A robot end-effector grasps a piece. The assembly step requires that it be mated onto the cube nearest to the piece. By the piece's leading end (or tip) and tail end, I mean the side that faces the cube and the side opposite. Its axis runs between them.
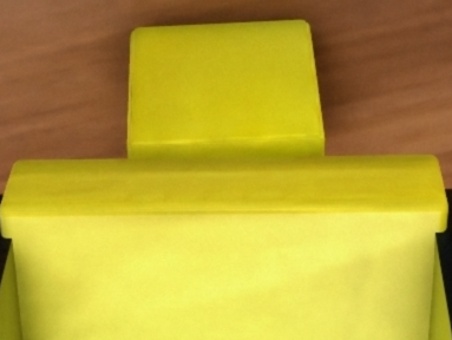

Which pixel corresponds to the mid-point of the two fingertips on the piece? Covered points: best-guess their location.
[227, 228]

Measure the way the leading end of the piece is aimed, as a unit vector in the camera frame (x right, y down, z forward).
[0.02, -0.54, 0.84]

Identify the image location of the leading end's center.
[226, 240]

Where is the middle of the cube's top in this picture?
[226, 213]

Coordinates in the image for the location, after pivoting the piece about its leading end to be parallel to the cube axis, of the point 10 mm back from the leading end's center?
[229, 288]

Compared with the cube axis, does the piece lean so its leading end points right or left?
right

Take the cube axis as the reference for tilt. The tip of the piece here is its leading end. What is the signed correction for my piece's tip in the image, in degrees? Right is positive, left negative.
-3°

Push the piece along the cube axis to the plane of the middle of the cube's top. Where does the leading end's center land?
[225, 214]

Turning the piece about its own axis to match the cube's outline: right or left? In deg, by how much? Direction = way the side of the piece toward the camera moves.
1° left

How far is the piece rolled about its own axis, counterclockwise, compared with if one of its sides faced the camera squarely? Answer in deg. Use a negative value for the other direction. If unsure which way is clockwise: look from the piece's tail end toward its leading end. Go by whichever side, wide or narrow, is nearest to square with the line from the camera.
3

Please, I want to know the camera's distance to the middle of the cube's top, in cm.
20.6 cm

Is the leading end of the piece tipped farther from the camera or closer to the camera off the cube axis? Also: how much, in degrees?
11° farther

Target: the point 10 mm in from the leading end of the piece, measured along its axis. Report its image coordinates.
[225, 277]

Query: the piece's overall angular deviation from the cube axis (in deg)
12
